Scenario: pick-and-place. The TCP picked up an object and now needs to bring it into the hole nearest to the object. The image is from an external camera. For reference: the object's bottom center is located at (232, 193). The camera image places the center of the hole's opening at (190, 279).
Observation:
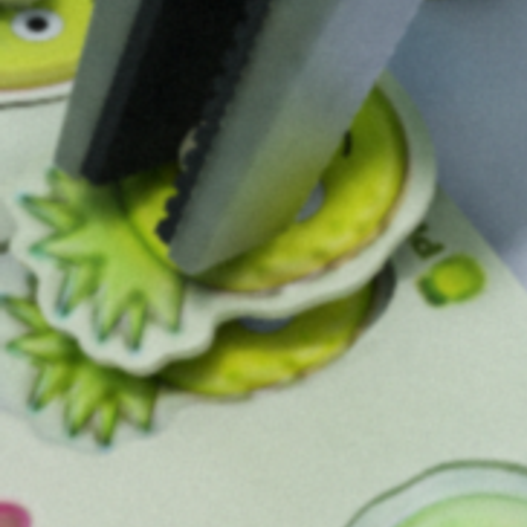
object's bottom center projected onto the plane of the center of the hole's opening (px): (232, 245)
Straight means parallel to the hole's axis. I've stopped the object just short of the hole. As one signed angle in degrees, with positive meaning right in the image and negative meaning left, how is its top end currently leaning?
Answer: -9°
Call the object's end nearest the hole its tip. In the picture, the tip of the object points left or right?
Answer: right
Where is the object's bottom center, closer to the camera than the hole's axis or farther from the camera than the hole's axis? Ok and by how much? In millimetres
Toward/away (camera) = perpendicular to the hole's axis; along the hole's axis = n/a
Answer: farther, 6.5 mm
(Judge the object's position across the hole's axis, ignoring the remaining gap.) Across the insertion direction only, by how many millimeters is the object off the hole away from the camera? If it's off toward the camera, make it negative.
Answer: +6.5 mm
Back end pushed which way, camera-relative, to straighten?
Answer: Away from the camera.
